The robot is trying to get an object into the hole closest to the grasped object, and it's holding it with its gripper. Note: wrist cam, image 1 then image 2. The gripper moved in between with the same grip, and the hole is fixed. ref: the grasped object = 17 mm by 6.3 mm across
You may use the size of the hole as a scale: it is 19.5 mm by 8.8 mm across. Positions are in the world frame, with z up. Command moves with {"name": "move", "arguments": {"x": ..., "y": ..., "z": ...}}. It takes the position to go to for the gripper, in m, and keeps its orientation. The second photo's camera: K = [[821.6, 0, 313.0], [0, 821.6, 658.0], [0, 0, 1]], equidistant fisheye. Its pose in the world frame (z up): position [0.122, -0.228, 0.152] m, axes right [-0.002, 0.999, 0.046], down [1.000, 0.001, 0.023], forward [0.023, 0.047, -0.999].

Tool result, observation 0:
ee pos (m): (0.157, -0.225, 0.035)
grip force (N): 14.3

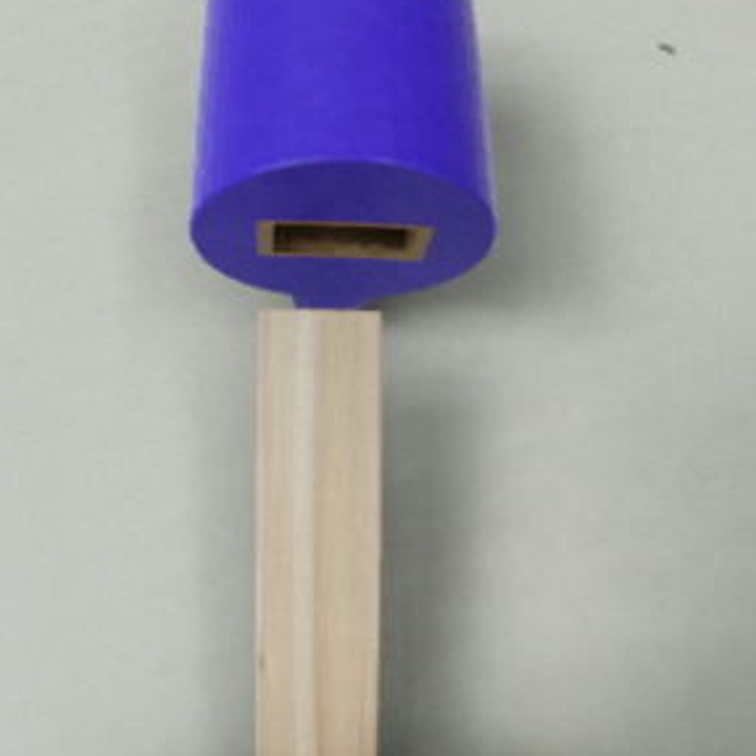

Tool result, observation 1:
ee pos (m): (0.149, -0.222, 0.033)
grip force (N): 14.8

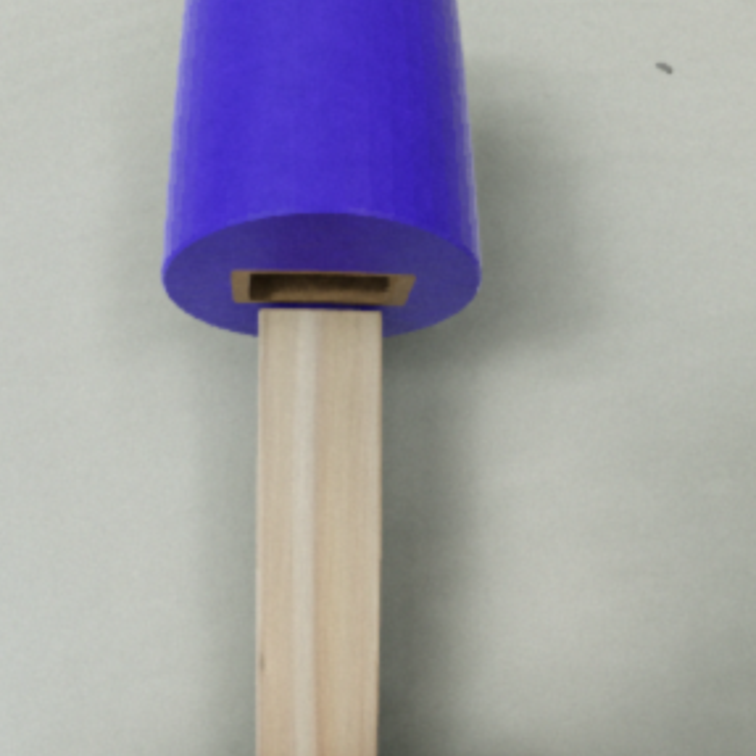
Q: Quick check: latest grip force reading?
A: 14.8 N
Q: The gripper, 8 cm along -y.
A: {"name": "move", "arguments": {"x": 0.149, "y": -0.302, "z": 0.033}}
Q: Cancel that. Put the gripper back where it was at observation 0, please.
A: {"name": "move", "arguments": {"x": 0.157, "y": -0.225, "z": 0.035}}
